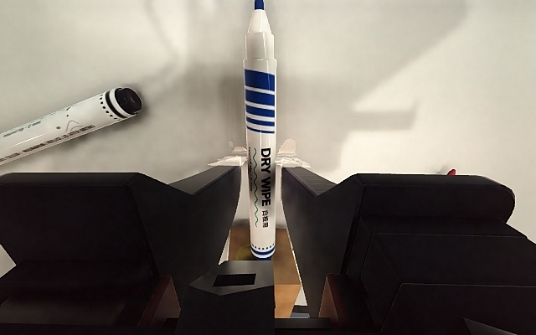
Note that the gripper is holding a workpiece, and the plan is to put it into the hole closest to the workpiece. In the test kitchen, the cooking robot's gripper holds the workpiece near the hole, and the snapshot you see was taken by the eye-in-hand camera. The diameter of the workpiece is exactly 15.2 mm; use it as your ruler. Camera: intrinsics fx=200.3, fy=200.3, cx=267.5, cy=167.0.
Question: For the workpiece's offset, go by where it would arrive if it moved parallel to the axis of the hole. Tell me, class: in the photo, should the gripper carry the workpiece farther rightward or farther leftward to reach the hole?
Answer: It should carry it farther leftward.

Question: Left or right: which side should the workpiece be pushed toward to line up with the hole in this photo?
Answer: left

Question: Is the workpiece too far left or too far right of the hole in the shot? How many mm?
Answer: Right, 4.7 mm

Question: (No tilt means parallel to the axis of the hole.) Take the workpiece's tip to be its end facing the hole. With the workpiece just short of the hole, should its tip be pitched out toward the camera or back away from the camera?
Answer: Back away from the camera

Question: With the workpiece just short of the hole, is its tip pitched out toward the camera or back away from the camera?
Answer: Out toward the camera

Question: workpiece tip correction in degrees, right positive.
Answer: -11
